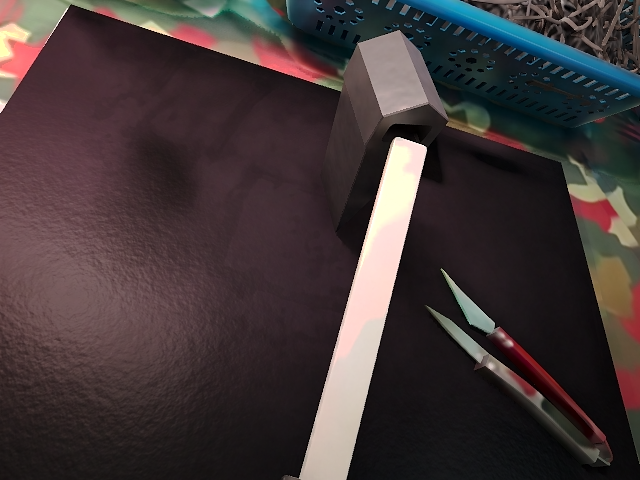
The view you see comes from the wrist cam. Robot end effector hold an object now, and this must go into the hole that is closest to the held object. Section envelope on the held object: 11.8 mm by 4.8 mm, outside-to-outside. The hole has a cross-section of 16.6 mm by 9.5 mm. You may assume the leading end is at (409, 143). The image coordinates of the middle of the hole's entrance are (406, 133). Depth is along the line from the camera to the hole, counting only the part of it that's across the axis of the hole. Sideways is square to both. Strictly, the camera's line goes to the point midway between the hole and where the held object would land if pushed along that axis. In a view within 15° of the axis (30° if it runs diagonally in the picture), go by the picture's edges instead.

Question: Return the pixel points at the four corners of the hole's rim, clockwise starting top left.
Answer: (391, 123), (434, 125), (420, 143), (379, 142)

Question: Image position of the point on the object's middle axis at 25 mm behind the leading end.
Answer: (392, 209)

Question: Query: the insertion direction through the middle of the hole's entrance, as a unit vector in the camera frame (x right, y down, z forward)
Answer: [-0.21, -0.89, 0.41]

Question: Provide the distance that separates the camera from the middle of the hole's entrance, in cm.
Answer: 16.4 cm

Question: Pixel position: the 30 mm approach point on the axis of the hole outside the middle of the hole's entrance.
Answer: (434, 209)

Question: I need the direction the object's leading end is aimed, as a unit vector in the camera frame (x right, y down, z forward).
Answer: [0.28, -0.91, 0.31]

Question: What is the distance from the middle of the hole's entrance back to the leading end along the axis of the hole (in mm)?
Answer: 4.3

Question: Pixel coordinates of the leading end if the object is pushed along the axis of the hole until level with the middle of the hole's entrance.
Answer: (406, 133)

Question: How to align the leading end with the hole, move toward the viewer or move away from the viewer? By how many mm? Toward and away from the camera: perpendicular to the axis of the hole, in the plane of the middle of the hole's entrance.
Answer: 0.4 mm away

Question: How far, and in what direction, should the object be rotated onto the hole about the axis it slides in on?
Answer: 11 degrees clockwise

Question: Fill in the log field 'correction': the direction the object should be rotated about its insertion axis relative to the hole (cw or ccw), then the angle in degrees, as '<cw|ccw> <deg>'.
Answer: cw 11

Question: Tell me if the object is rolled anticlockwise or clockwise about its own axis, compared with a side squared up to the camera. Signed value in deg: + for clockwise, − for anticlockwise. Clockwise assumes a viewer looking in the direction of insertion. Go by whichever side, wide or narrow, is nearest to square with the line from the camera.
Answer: +10

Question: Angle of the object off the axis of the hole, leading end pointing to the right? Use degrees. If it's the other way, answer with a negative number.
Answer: +29
